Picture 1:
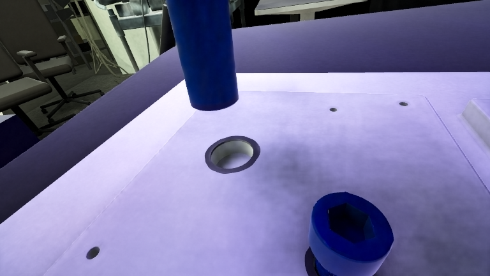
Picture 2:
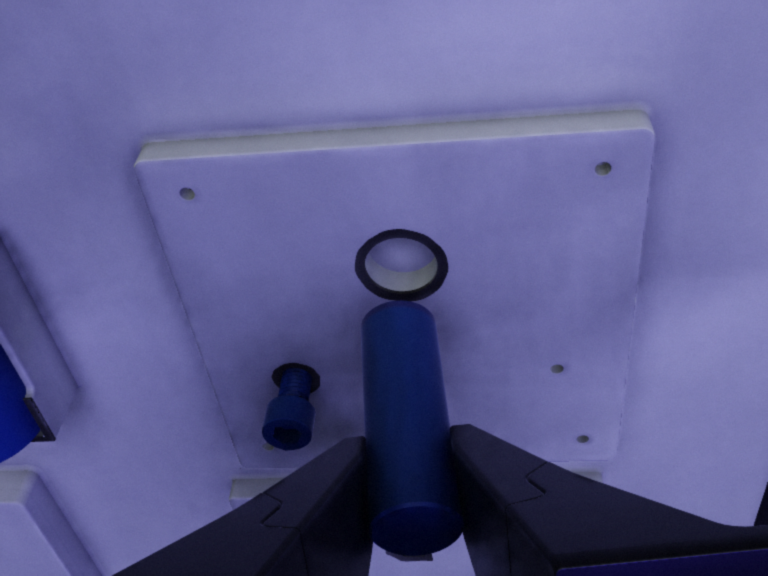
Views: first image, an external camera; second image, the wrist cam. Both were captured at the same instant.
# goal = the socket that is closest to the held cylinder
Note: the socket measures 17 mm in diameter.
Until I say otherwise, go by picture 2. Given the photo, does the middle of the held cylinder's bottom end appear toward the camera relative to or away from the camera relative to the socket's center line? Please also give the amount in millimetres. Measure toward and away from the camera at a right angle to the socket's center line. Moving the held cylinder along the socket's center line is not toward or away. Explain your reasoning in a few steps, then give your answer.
Picture 2: leading end at (398, 326), socket at (401, 266)
Picture 1: leading end at (215, 101), socket at (231, 152)
Let g be the gap along the axis, d the offset away from picture 2's camera, and s the offset to the right in picture 2
s ≈ 0.2 mm
In picture 2 it looks 12.8 mm out along the axis: 0.64 g + 0.76 d = 12.8
In picture 1 it looks 18.0 mm out along the axis: 0.76 g - 0.4 d + 0.52 s = 18.0
Solving: g = 22.5 mm, d = -2.1 mm
=> Toward, 2.1 mm

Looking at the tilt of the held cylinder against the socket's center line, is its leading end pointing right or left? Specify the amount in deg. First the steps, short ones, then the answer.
Leading end at (398, 326)
30 mm back along its center line: (407, 439)
If it were straight, that would be at (391, 439)
The difference has a component of 16.3 px right
At about 5.38 px/mm, that's 16.3 / 5.38 = 3.0 mm
Its back end leans asin(3.0 / 30) = 6° that way, so its leading end points left
=> Left, 6°
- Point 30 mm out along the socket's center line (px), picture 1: (215, 80)
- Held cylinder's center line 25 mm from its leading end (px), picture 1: (200, 15)
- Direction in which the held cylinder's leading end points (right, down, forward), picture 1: [0.09, 0.84, 0.54]
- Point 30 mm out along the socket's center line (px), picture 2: (395, 359)
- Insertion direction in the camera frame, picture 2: [0.05, -0.66, 0.75]
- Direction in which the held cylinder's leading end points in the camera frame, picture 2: [-0.05, -0.66, 0.75]
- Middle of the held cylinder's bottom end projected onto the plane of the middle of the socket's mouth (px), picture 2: (402, 259)
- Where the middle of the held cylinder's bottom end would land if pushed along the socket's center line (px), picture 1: (227, 151)
